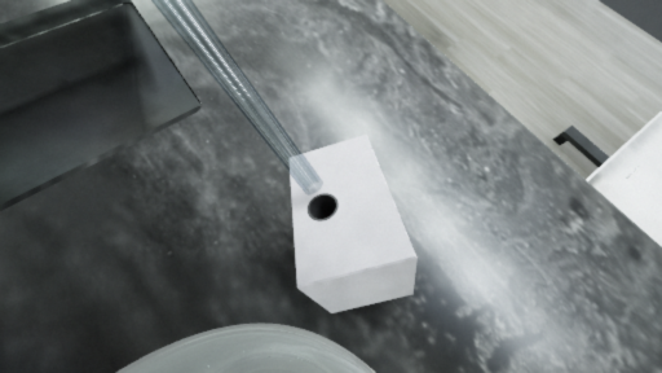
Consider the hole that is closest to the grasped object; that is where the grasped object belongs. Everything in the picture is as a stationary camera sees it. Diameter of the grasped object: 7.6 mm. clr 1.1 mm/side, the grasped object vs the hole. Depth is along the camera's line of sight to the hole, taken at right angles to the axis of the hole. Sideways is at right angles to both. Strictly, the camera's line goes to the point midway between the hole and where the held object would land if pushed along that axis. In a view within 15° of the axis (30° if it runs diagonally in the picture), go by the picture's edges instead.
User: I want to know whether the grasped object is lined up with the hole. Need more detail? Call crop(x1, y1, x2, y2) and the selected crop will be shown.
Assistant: crop(250, 120, 380, 250)
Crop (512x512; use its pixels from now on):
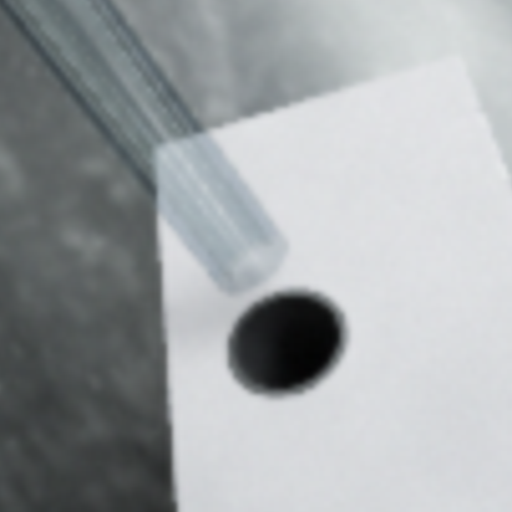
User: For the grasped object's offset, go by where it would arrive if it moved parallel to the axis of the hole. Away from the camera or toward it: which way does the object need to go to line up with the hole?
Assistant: toward
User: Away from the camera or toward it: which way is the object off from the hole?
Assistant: away
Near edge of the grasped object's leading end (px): (262, 286)
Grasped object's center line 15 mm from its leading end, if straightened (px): (199, 154)
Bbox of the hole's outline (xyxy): [235, 295, 339, 389]
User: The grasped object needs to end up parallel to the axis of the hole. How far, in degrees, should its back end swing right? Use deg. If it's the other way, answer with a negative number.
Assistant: 9
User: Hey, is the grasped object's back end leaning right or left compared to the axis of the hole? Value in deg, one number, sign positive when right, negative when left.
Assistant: -9
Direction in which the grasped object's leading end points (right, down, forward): [0.50, 0.71, 0.49]
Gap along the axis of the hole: 3.8 mm
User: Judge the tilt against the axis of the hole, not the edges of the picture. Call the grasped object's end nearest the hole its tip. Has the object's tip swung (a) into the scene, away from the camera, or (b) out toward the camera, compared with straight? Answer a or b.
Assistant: b
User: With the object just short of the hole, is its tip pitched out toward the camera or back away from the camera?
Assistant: Out toward the camera
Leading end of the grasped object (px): (255, 266)
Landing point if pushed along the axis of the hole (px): (267, 290)
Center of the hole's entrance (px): (286, 340)
